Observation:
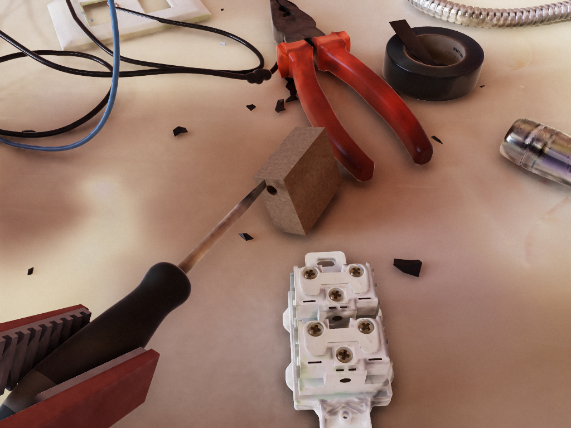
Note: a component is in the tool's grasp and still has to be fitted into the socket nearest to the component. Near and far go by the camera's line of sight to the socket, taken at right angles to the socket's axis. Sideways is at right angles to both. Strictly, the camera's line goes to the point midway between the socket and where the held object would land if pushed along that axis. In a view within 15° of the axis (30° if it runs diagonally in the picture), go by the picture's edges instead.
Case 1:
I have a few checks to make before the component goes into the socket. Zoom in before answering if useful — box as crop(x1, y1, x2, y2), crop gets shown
crop(190, 140, 290, 240)
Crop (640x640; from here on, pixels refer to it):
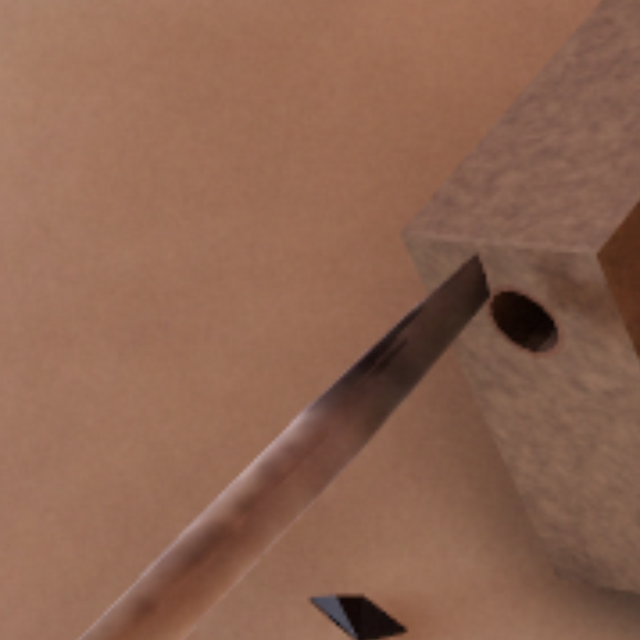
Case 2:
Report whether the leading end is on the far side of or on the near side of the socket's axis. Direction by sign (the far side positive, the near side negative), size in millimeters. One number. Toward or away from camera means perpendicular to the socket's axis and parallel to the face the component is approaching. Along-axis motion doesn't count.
-5.2
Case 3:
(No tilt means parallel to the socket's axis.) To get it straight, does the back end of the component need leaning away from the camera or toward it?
Away from the camera
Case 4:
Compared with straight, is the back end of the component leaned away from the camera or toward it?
Toward the camera
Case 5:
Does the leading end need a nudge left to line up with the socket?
no
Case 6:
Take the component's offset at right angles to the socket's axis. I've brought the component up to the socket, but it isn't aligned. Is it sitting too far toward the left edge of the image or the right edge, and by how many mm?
The left edge, 4.5 mm
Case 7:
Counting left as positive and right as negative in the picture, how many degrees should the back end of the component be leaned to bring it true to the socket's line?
-3°
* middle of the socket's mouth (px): (524, 322)
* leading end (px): (482, 276)
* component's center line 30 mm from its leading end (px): (240, 526)
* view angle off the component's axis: 51 degrees
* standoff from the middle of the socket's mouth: 2.9 mm
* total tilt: 5 degrees
